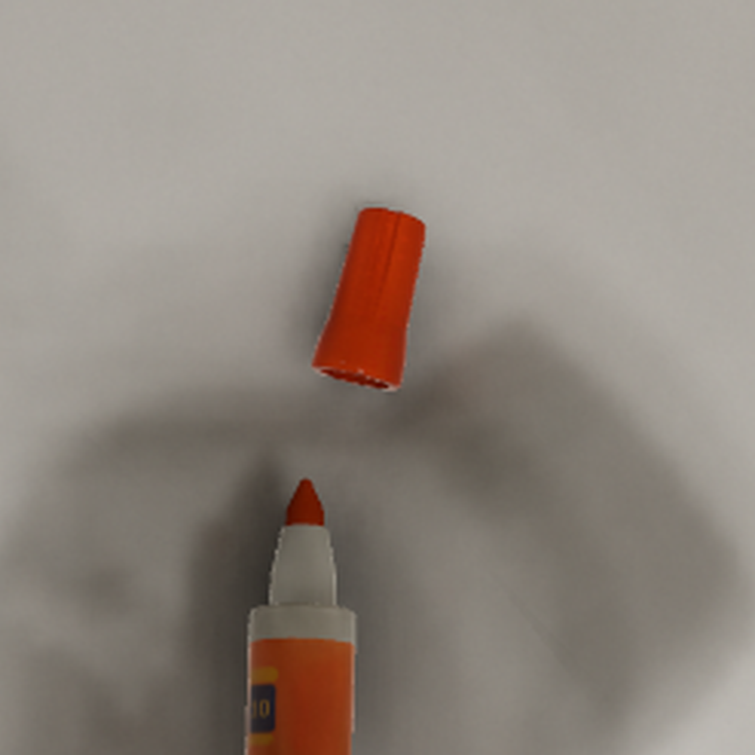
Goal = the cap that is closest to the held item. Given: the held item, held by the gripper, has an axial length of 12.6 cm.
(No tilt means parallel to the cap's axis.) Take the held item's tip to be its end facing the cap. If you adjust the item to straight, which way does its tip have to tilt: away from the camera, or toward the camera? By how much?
Toward the camera, 15 degrees
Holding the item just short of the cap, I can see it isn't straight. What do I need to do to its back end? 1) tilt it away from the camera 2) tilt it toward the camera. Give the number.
1
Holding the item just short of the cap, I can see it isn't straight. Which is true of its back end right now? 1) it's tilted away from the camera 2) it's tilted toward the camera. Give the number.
2
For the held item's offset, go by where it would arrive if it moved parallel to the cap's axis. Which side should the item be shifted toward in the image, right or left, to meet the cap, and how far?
Right, 4 mm
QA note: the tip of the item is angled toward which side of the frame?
Left
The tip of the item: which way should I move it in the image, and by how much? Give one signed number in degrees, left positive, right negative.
-12°
